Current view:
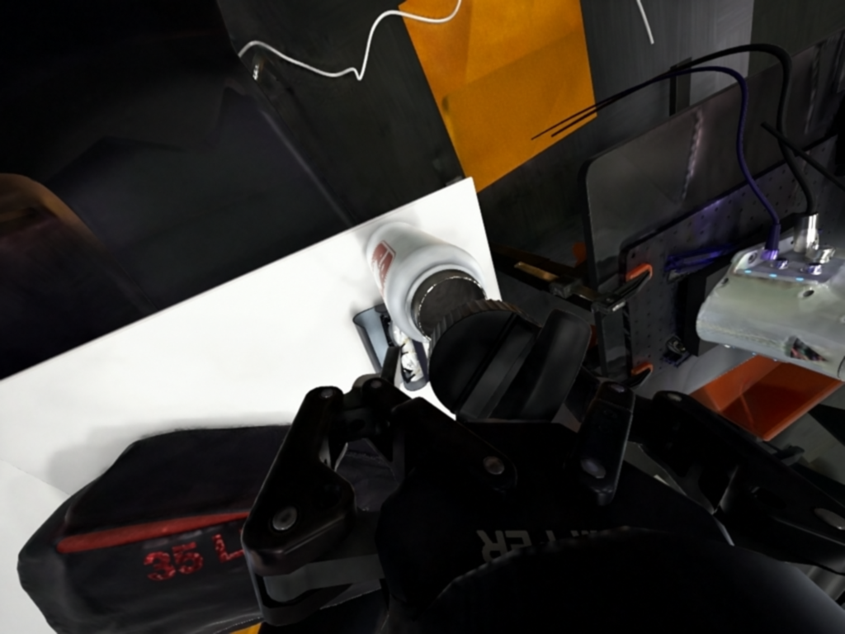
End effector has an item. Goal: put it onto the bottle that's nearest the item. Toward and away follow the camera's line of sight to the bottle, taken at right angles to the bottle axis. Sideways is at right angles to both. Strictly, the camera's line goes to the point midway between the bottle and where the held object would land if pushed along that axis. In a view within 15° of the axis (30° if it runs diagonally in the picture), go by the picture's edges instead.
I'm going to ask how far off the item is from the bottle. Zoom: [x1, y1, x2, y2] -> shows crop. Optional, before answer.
[360, 230, 650, 520]
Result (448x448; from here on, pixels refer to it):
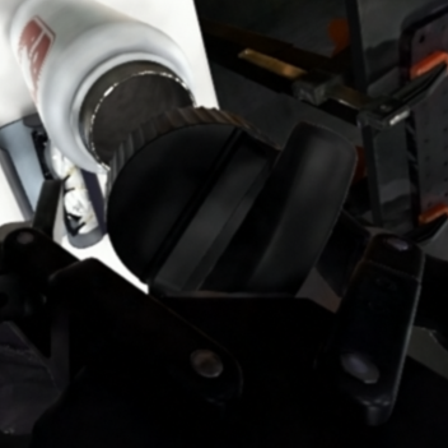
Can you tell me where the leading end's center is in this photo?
[190, 187]
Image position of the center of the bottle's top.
[145, 127]
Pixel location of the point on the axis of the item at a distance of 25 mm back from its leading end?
[205, 220]
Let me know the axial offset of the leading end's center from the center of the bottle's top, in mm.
47.6
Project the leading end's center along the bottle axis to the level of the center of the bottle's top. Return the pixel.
[145, 138]
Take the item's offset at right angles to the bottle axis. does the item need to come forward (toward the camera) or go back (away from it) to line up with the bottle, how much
forward, 5.0 mm
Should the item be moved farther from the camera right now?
No
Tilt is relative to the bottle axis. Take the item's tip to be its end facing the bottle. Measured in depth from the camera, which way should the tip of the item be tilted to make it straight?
Toward the camera
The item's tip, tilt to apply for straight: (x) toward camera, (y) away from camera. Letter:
x
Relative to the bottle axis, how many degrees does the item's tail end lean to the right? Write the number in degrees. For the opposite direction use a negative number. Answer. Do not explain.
-8
